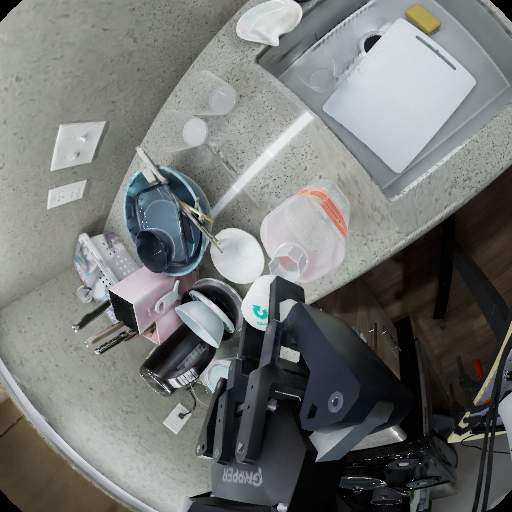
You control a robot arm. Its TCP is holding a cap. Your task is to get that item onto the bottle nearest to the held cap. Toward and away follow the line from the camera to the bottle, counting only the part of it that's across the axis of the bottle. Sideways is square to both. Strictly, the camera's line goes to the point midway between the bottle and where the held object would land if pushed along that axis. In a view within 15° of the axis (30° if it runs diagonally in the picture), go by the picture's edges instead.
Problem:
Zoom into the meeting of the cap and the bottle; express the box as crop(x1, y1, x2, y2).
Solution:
crop(230, 250, 330, 350)
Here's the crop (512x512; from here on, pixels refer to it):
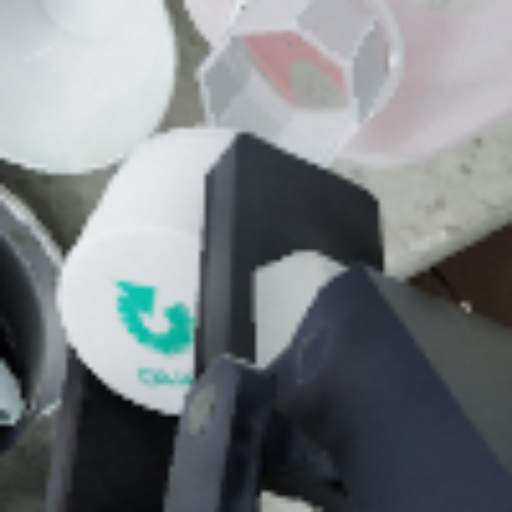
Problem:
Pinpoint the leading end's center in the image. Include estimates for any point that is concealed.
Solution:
(222, 229)
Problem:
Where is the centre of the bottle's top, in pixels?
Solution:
(277, 99)
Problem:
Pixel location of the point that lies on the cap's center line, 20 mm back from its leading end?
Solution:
(175, 312)
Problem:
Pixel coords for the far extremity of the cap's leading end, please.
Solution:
(172, 303)
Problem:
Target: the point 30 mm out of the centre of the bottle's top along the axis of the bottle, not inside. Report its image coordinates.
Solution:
(214, 192)
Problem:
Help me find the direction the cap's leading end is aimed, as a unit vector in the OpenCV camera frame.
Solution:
[0.36, -0.39, 0.85]
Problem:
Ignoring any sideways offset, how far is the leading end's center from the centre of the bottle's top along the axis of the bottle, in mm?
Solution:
32 mm
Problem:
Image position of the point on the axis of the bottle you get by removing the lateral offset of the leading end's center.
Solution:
(210, 198)
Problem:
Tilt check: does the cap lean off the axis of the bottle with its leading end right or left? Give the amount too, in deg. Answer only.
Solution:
left, 2 degrees
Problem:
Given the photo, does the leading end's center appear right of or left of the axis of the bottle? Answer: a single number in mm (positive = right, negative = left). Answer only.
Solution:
4
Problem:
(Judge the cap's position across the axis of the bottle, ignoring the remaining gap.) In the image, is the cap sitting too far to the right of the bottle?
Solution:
Yes
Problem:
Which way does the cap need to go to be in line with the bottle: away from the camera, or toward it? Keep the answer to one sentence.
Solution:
It needs to go toward the camera.
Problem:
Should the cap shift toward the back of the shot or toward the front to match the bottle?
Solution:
Toward the front
